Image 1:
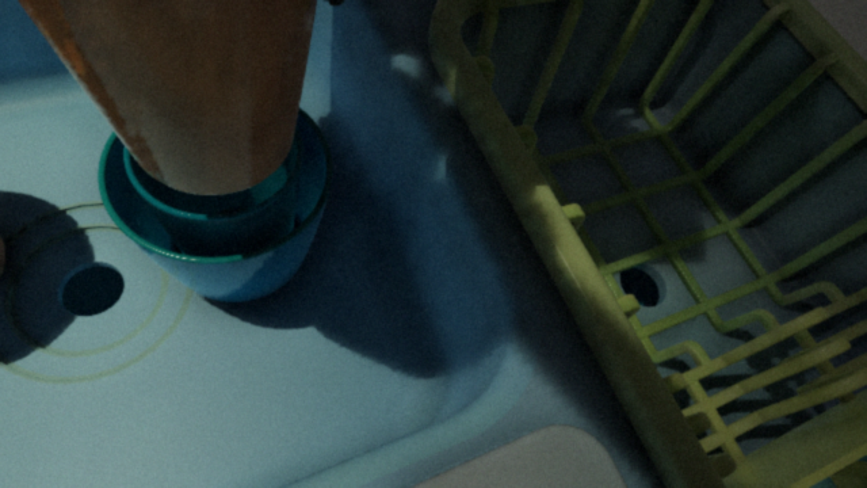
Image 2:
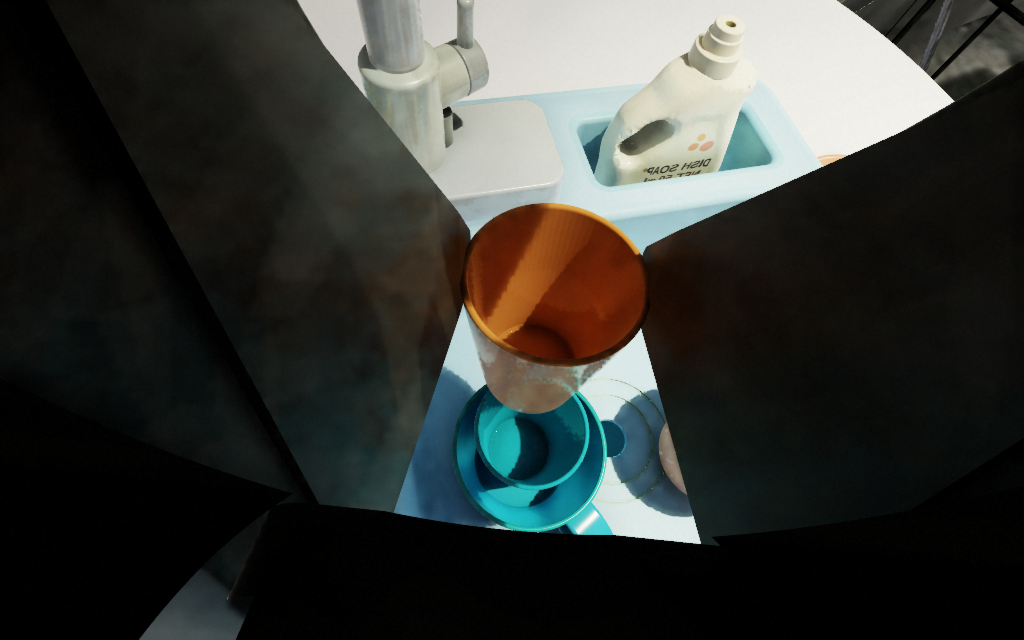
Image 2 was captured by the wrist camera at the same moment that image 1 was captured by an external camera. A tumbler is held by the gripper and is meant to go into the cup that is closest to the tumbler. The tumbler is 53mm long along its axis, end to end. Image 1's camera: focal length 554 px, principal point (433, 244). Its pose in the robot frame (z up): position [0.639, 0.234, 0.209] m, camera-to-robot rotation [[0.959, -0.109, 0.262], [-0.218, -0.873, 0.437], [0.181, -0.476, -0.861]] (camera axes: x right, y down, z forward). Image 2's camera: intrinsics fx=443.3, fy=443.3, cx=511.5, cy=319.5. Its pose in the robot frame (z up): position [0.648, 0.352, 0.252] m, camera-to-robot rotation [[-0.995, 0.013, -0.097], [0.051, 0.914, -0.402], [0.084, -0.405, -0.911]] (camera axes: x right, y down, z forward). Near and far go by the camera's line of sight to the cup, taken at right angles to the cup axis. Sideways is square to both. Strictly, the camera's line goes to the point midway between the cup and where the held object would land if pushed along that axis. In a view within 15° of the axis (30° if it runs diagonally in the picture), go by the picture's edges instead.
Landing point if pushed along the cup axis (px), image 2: (523, 387)
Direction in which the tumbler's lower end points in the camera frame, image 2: [-0.07, 0.47, 0.88]
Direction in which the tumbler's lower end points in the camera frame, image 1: [-0.21, 0.42, 0.88]
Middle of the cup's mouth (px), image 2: (532, 427)
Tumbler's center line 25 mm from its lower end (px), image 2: (540, 333)
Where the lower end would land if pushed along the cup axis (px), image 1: (230, 196)
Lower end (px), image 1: (214, 129)
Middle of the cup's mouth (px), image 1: (216, 146)
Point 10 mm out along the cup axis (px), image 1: (209, 119)

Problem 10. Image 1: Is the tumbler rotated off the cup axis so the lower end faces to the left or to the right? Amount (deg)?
0°

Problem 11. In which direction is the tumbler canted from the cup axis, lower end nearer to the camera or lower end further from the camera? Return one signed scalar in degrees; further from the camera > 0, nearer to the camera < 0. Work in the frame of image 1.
+4
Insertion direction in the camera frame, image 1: [-0.18, 0.48, 0.86]
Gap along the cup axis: 23.6 mm
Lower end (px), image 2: (530, 367)
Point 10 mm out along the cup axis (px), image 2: (536, 422)
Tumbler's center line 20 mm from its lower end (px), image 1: (196, 56)

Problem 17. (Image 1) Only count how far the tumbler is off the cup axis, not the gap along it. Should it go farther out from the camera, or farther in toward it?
Farther out from the camera, 14.8 mm.

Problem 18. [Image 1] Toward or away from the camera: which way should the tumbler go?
Away from the camera
